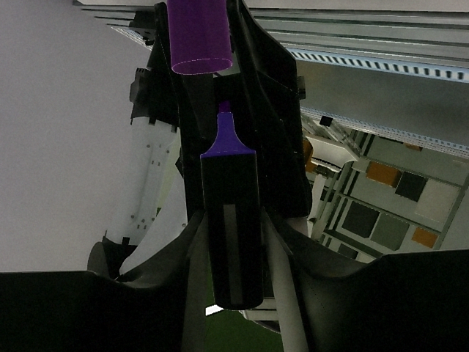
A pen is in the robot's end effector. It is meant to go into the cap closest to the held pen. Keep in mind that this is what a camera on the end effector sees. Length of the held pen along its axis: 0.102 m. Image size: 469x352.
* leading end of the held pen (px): [224, 100]
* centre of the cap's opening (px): [202, 66]
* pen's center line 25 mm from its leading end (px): [227, 150]
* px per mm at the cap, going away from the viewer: 0.9
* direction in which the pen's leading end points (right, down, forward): [-0.07, -1.00, 0.01]
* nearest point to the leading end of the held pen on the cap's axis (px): [204, 91]
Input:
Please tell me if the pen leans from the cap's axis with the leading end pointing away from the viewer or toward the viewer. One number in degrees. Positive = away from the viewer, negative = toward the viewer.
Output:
-1
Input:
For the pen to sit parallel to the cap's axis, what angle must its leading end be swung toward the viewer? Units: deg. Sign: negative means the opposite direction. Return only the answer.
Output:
-1
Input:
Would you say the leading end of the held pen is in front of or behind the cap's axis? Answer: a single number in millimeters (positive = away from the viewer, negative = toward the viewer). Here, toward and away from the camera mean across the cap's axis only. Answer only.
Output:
16.8
